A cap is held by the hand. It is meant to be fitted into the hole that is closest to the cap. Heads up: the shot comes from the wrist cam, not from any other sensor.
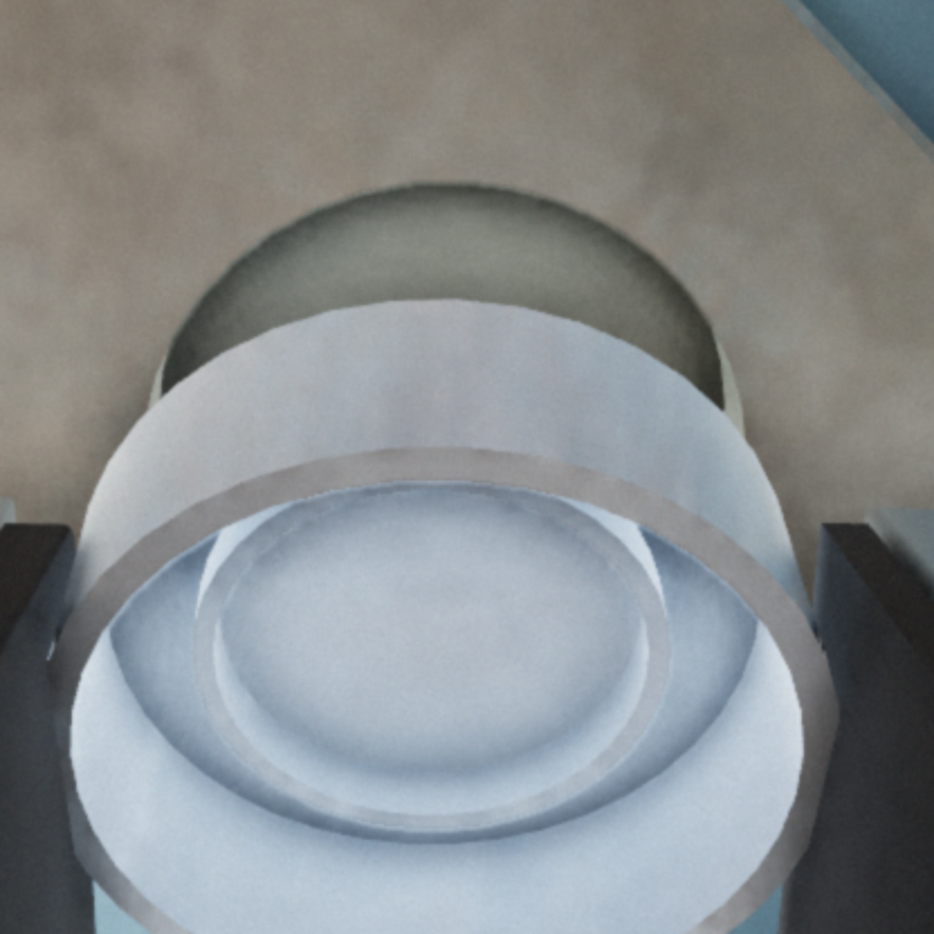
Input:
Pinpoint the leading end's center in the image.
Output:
x=427, y=596

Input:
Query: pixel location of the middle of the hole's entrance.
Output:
x=439, y=476

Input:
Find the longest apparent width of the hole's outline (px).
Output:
602

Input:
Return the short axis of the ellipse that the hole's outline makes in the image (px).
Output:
542

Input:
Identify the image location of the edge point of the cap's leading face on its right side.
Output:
x=784, y=589

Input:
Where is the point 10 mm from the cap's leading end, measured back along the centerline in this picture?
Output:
x=429, y=740

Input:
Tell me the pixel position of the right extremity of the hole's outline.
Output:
x=745, y=467

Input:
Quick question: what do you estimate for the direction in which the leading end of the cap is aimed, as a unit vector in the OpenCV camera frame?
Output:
[0.06, -0.60, 0.80]

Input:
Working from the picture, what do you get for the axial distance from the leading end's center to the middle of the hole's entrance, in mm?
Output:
18.8

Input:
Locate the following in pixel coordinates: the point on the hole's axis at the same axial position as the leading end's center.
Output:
x=445, y=637

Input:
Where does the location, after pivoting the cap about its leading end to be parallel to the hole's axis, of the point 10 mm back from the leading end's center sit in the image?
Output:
x=429, y=709

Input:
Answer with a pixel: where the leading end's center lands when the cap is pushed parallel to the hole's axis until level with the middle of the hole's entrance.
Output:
x=425, y=440

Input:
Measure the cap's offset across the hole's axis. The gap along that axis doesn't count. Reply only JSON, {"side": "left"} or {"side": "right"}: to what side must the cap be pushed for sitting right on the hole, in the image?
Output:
{"side": "right"}

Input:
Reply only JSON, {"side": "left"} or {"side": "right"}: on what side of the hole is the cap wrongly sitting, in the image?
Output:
{"side": "left"}

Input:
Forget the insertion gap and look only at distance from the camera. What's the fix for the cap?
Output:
Move it away from the camera.

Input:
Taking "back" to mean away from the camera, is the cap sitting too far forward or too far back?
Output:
too far forward

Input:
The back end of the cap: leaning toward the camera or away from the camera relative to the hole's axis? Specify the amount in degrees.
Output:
10° away

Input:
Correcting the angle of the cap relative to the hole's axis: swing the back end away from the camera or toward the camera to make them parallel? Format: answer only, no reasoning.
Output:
Toward
